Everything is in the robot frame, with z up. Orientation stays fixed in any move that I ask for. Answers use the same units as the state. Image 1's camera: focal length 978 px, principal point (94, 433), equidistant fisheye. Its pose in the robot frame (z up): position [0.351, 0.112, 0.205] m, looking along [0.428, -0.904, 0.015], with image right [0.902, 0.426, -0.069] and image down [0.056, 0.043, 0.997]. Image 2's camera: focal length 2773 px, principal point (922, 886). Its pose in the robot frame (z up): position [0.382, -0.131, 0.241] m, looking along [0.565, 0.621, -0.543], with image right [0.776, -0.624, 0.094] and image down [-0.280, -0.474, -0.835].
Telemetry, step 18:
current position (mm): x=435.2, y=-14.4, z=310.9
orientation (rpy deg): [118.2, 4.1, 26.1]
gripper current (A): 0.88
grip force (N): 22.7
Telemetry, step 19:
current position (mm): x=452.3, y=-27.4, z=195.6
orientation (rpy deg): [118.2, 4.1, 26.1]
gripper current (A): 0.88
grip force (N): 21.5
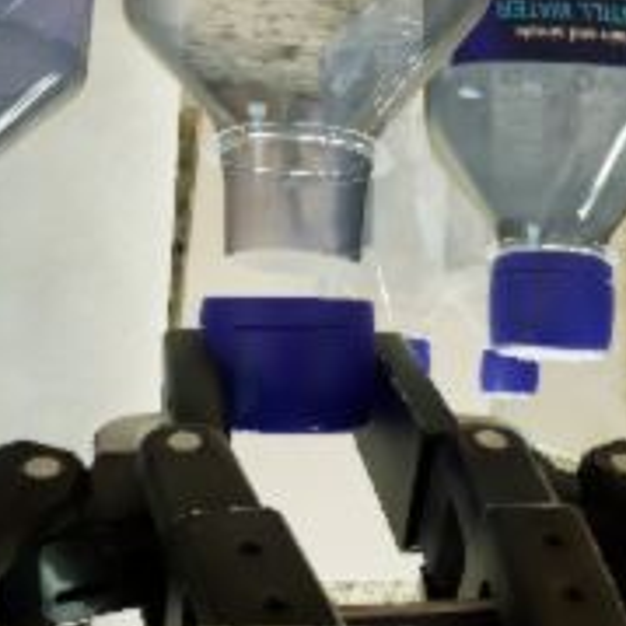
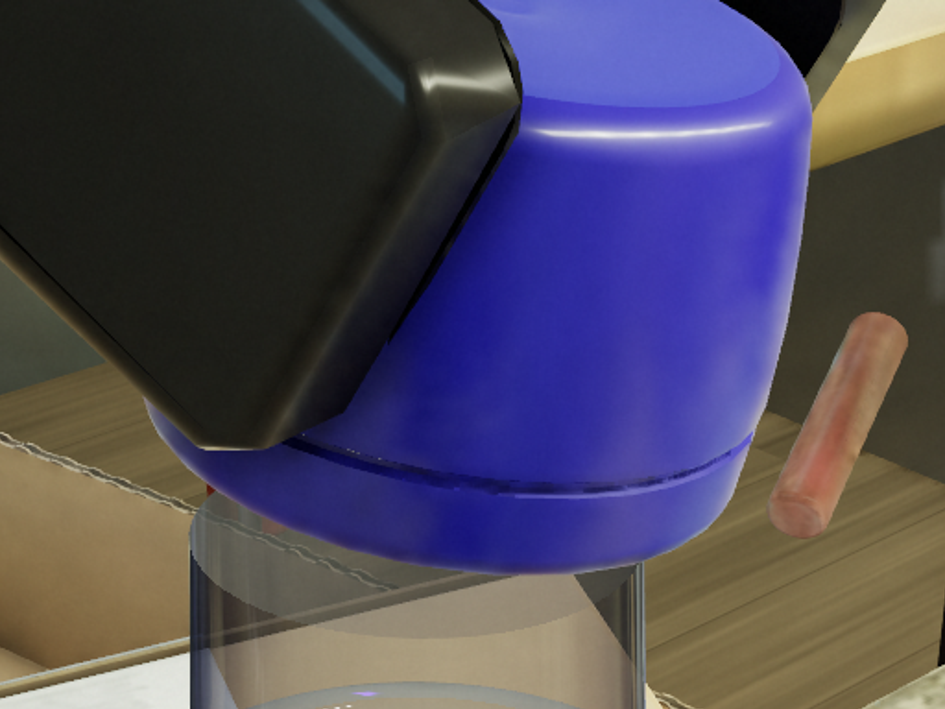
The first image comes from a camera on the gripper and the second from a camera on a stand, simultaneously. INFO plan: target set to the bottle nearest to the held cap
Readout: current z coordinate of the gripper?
195.6 mm
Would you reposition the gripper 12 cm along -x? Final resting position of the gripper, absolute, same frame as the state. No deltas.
x=332.3, y=-27.4, z=195.6
